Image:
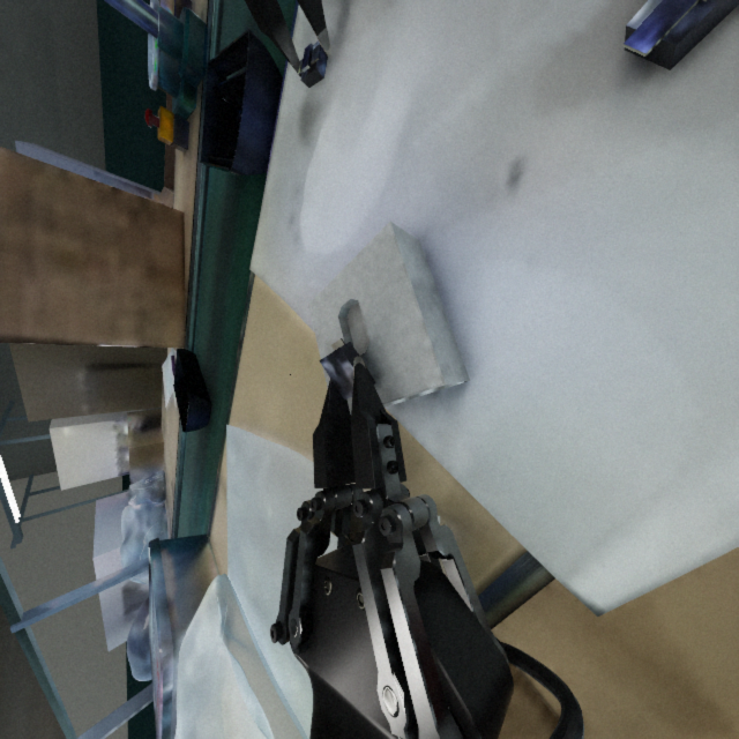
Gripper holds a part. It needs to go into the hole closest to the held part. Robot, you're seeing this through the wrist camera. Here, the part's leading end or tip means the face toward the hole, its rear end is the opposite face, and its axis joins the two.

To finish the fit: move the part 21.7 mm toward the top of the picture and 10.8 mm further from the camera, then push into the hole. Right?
No. Swing the part's rear end 22 degrees toward the top of the picture and 13 degrees further from the camera, pivoting on its leading end. Then make that move, and slide it straight in.
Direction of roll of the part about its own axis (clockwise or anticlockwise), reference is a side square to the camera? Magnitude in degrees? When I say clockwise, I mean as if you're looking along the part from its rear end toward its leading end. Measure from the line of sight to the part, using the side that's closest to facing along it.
Clockwise, 7 degrees
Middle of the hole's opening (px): (352, 328)
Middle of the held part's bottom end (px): (355, 365)
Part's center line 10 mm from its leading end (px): (345, 373)
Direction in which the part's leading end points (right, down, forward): [0.50, -0.42, 0.76]
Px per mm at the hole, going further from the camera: 1.1
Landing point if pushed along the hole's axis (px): (363, 365)
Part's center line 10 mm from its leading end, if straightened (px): (341, 365)
